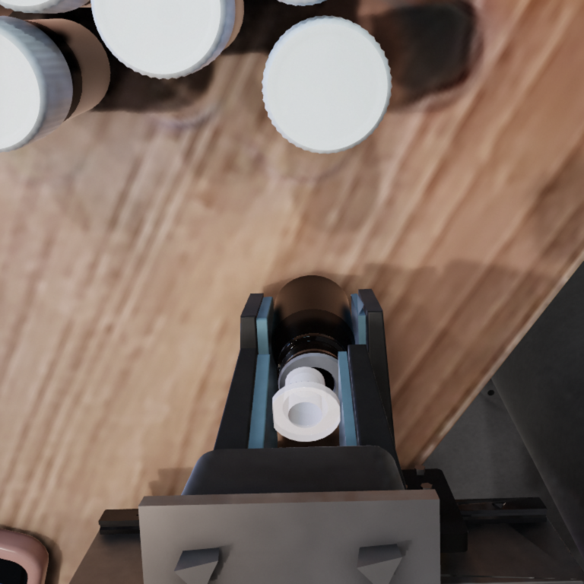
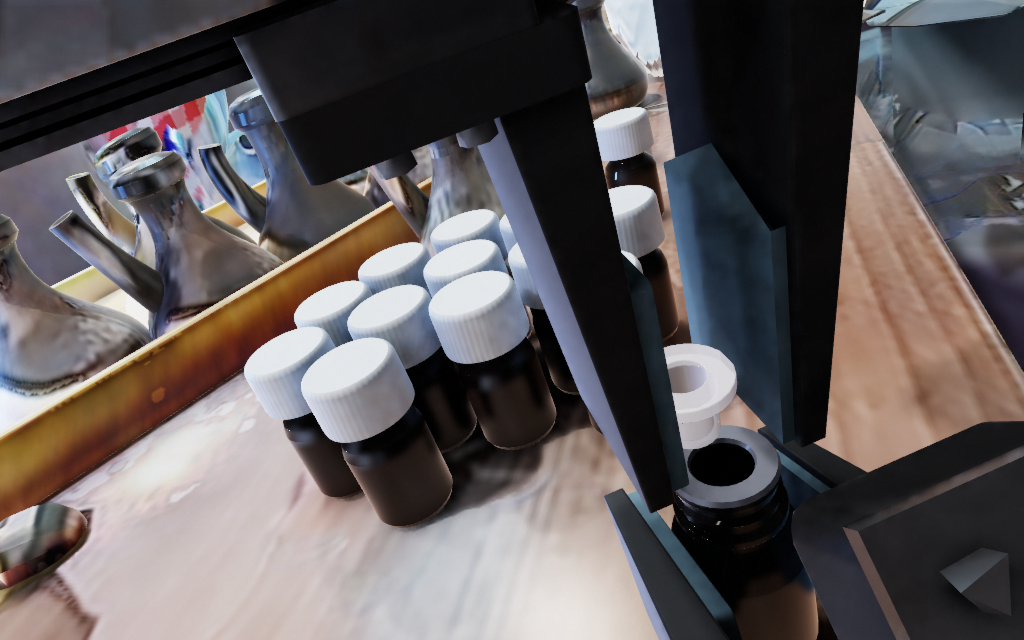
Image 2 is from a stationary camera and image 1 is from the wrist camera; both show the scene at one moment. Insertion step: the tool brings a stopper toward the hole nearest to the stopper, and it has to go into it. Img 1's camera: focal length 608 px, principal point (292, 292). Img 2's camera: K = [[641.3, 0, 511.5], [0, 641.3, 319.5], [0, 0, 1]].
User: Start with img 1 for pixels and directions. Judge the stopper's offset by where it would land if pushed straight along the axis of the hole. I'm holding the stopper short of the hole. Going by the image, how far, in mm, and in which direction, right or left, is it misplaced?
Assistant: 2.4 mm, left
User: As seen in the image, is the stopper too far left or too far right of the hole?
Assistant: Too far left
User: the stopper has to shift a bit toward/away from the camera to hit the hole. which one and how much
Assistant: away, 4.7 mm
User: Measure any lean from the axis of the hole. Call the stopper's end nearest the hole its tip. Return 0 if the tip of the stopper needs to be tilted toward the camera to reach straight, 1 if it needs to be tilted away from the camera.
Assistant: 1
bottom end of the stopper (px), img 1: (304, 382)
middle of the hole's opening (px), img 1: (314, 385)
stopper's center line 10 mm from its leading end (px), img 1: (305, 408)
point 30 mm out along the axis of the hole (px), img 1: (316, 462)
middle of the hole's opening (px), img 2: (721, 461)
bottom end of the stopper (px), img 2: (691, 428)
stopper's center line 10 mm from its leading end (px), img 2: (683, 386)
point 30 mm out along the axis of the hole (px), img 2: (692, 318)
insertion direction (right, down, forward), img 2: [0.30, 0.83, 0.47]
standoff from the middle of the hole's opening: 5.3 mm
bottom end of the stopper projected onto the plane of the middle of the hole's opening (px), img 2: (696, 450)
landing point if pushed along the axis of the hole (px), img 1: (304, 370)
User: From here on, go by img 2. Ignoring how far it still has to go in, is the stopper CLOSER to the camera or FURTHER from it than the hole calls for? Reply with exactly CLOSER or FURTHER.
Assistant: FURTHER
